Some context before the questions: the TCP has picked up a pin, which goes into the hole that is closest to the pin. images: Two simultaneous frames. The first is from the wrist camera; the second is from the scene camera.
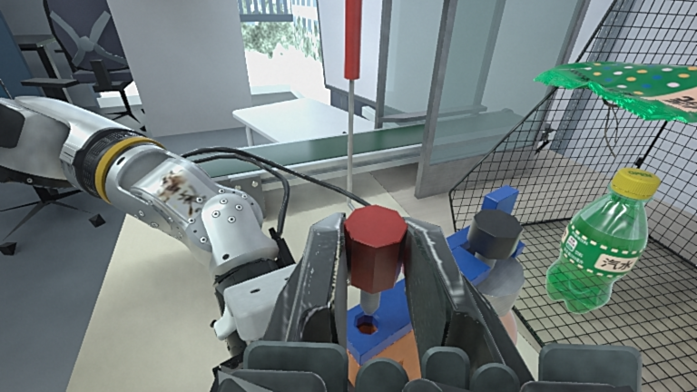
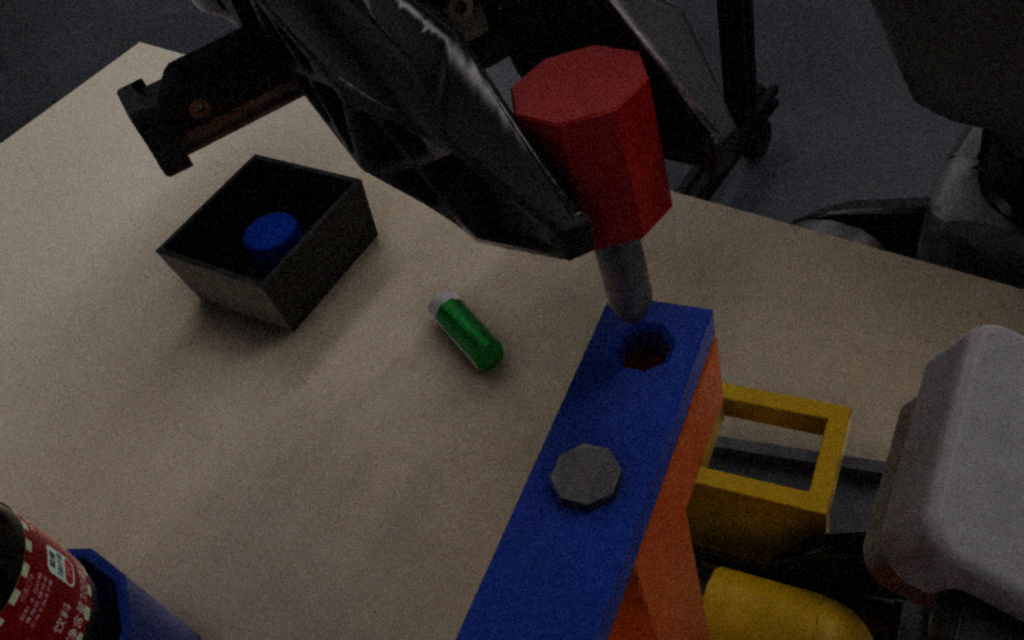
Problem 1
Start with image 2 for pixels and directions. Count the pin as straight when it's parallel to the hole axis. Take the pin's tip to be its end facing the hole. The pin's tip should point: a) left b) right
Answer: a
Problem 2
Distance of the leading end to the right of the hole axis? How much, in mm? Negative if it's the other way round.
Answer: -0.2
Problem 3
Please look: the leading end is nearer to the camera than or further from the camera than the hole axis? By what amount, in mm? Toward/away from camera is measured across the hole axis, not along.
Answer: 0.0 mm
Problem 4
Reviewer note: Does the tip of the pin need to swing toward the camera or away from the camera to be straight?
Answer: The tip needs to swing 4° away from the camera.
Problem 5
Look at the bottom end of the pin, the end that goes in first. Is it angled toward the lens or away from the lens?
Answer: toward
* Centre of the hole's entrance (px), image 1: [367, 322]
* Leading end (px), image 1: [369, 309]
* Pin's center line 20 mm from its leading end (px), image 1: [371, 274]
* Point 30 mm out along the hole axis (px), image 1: [371, 265]
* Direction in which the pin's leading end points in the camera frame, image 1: [-0.01, 0.80, 0.60]
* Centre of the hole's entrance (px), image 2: [642, 345]
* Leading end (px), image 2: [634, 315]
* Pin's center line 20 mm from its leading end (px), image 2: [610, 217]
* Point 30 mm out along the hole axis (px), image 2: [614, 209]
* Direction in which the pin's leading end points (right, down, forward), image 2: [0.26, 0.69, 0.67]
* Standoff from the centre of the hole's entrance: 7.7 mm
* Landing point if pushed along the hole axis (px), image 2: [640, 345]
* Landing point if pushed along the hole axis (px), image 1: [367, 323]
